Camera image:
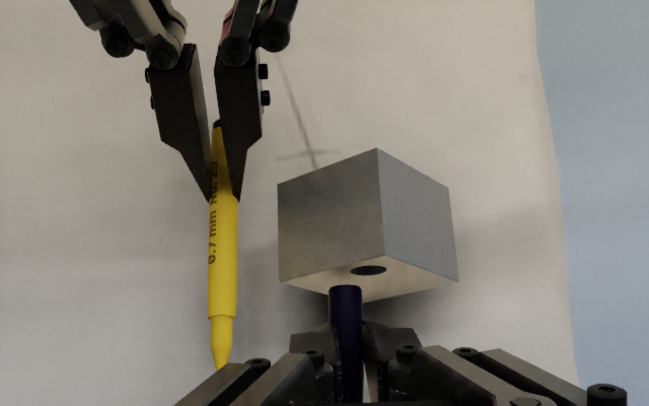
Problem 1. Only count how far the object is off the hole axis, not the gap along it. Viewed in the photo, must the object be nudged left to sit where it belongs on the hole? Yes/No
No
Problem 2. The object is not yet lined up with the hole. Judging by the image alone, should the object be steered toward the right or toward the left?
Toward the right
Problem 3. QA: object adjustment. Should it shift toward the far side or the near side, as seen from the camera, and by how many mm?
Near side, 2.5 mm
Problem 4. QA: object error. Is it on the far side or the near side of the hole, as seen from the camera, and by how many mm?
Far side, 2.5 mm
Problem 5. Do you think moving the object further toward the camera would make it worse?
No
